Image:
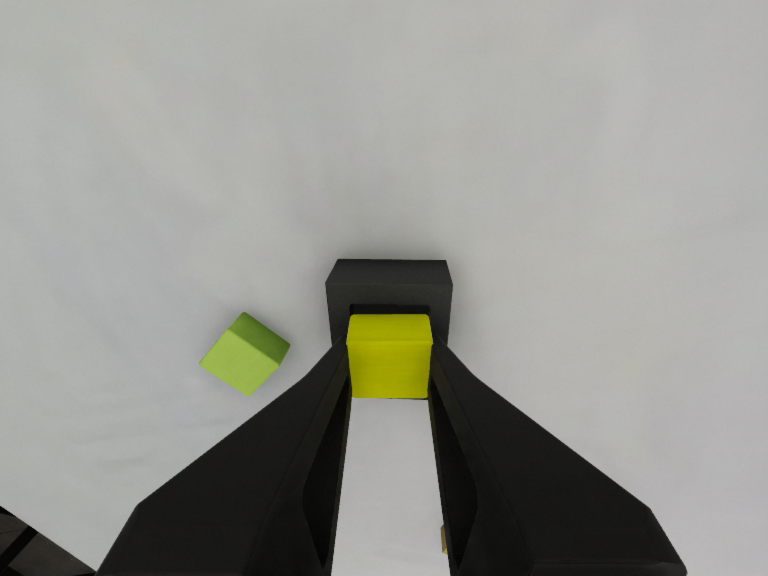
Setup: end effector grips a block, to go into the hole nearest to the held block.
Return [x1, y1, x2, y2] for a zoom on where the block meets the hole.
[340, 260, 500, 420]
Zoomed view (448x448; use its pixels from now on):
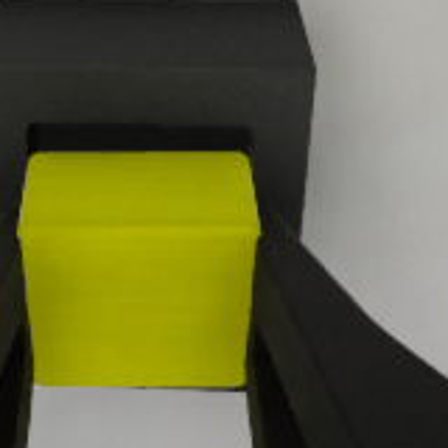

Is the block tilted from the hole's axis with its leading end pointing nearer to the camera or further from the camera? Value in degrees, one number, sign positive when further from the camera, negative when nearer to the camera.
-7

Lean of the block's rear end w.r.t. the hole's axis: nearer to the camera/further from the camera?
Further

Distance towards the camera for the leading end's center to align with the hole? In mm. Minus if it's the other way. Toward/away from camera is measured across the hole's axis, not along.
0

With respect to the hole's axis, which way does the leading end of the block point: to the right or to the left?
Left

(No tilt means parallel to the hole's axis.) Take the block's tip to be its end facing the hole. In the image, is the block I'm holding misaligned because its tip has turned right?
No

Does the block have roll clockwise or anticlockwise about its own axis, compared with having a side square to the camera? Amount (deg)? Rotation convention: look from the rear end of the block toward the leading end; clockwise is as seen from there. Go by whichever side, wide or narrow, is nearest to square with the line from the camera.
0 degrees

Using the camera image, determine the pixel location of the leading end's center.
(138, 230)

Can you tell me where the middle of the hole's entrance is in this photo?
(140, 219)

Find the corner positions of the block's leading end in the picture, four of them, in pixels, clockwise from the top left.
(27, 149), (249, 148), (236, 302), (42, 302)

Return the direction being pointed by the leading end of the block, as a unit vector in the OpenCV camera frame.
[0.01, -0.56, 0.83]

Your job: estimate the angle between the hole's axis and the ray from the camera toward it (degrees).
36 degrees

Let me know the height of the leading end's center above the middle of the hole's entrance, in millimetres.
3 mm

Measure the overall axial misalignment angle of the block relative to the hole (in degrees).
8 degrees
